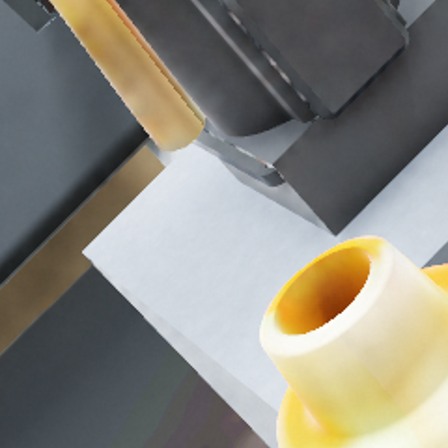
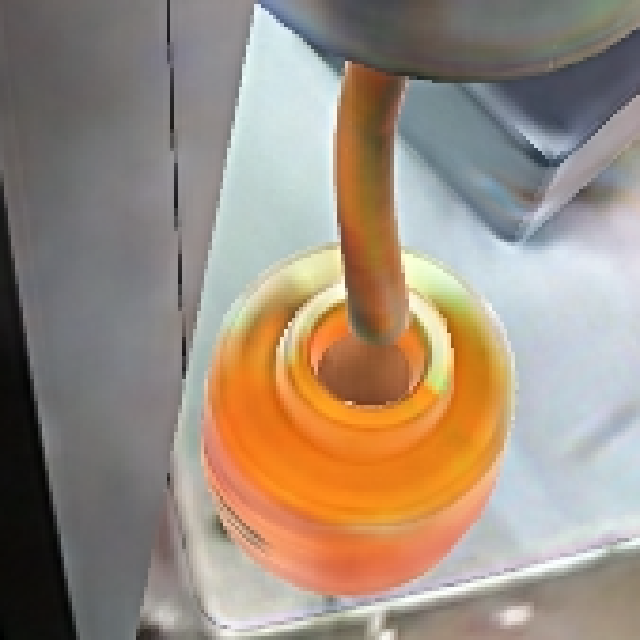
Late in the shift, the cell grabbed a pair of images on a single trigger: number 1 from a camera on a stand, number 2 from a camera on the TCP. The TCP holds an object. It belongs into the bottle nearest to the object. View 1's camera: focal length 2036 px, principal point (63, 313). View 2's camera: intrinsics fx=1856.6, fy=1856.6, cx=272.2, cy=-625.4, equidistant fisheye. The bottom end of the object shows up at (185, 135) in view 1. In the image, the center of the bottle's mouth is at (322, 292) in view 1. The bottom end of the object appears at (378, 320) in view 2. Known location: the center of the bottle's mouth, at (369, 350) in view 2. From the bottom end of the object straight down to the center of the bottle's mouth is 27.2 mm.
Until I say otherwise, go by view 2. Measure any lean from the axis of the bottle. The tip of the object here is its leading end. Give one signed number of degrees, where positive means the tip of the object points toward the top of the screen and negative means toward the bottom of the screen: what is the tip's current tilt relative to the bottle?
-9

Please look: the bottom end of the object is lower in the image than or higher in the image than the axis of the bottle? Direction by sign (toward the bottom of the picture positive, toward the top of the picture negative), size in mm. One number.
+2.6

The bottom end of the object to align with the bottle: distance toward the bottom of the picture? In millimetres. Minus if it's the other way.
-2.6
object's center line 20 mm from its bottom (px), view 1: (84, 28)
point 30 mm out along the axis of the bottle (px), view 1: (174, 128)
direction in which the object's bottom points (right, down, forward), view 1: [0.62, 0.57, 0.54]
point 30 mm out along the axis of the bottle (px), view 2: (380, 292)
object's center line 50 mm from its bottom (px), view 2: (405, 107)
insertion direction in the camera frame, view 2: [0.00, 0.68, 0.73]
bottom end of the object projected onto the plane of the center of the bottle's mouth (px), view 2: (368, 370)
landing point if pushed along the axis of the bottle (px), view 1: (318, 282)
